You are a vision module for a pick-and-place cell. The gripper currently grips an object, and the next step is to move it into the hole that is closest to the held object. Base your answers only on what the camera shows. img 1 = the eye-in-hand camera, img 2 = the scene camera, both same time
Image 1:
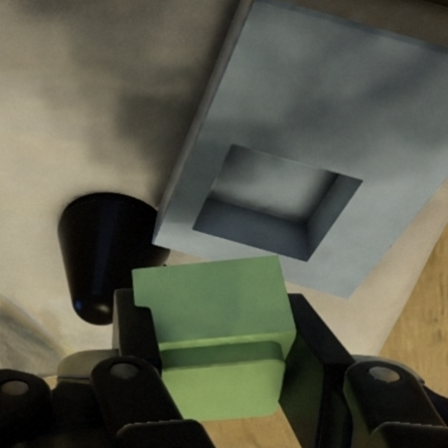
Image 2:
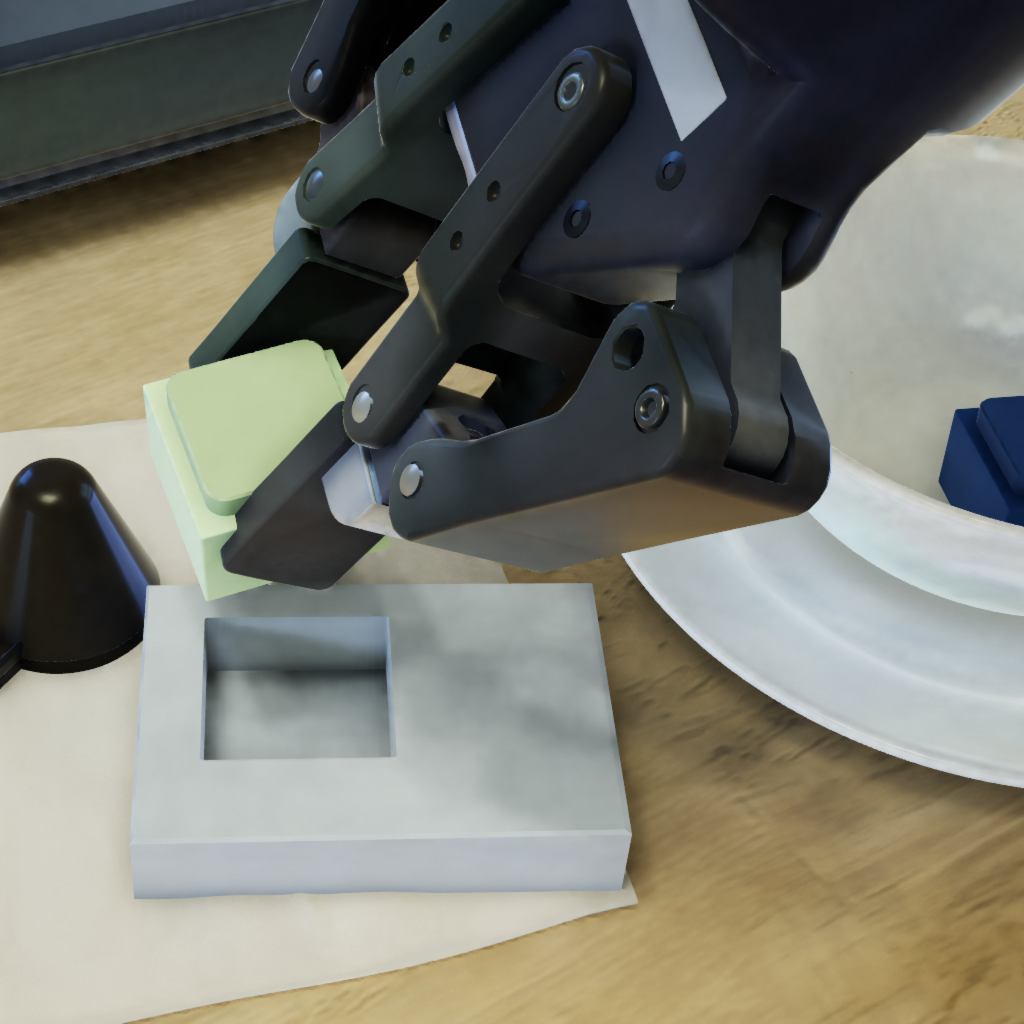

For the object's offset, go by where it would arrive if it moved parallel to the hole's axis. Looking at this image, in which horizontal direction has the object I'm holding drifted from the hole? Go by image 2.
To the left.
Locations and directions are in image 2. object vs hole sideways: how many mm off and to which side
5.1 mm, left
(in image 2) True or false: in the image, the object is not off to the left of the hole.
False
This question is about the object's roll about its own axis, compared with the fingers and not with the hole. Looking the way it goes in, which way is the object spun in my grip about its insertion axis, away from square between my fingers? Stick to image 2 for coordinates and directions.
Counterclockwise
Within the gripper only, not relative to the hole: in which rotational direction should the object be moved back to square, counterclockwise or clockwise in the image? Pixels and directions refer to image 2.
Clockwise
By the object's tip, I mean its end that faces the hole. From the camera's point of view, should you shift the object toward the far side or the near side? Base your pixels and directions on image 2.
The near side
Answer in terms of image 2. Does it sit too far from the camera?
Yes.
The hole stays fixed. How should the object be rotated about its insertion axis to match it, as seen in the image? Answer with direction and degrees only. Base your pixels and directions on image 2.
clockwise 18 degrees
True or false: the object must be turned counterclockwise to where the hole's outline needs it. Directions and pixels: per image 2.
False
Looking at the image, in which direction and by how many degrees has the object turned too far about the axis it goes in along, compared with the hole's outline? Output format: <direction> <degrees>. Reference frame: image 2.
counterclockwise 18
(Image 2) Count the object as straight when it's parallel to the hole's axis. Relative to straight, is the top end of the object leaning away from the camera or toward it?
It leans 13 degrees toward the camera.
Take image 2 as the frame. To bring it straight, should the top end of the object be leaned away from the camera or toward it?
Lean it 13 degrees away from the camera.
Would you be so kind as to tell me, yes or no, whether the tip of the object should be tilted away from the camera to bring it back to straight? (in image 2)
No
